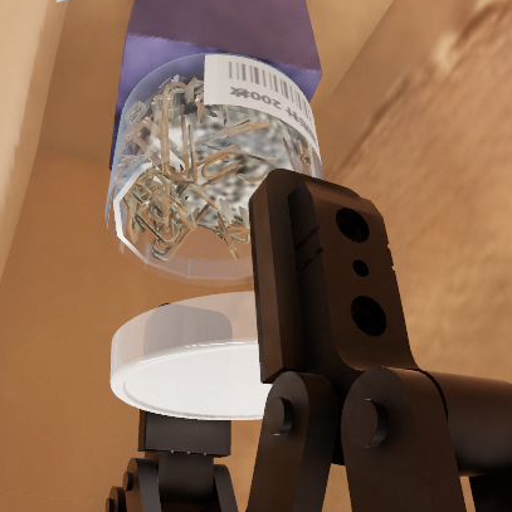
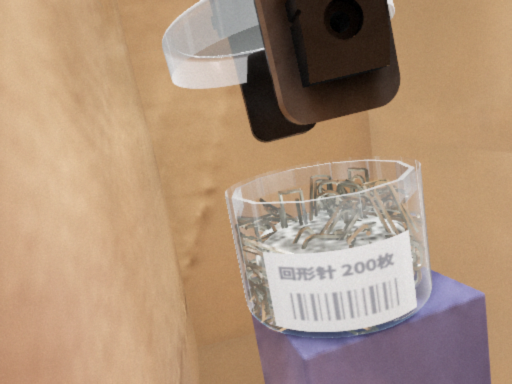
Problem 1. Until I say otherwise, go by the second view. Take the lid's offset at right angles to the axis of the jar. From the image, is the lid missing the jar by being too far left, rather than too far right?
Yes
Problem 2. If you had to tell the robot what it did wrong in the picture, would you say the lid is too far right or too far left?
I'd say it's too far left.
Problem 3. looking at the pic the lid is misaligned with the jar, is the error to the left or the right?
to the left
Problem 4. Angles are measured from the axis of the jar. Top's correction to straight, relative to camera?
6° toward the camera.
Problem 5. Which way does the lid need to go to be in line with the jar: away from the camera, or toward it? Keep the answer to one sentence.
It needs to go away from the camera.
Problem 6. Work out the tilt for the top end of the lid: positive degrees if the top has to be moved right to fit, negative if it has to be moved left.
+6°
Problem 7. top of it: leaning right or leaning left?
left
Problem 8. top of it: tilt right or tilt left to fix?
right
